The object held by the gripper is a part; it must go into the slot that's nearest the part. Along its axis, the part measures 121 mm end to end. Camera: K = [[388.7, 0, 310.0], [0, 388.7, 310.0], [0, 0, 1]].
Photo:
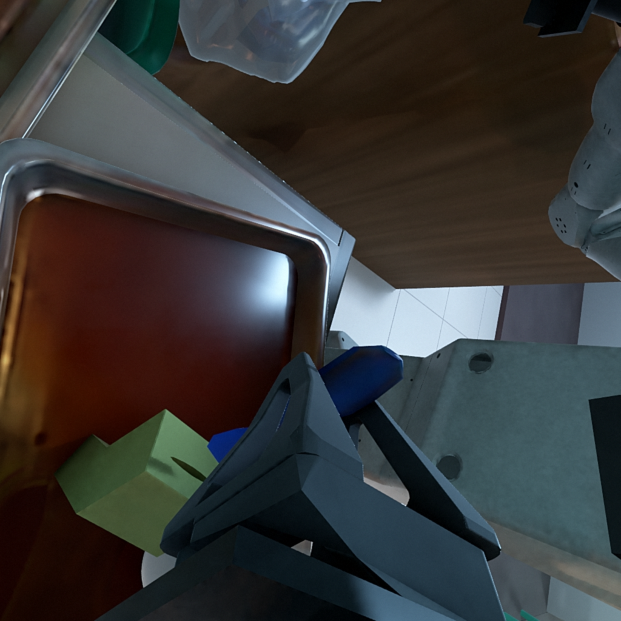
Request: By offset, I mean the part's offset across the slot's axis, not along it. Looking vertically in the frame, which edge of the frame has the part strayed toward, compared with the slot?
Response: The bottom edge
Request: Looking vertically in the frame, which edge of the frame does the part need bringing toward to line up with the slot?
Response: The top edge
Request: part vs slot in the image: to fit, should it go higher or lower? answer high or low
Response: high
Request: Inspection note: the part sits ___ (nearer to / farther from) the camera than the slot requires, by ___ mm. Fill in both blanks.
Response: Nearer to, 9.9 mm
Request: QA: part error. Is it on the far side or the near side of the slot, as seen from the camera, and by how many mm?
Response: Near side, 9.9 mm
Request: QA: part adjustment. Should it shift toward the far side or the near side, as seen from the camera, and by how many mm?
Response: Far side, 9.9 mm
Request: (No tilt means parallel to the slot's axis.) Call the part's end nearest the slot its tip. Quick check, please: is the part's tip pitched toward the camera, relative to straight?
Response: No
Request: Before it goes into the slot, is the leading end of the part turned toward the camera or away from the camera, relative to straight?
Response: away
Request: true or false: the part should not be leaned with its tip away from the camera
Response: true
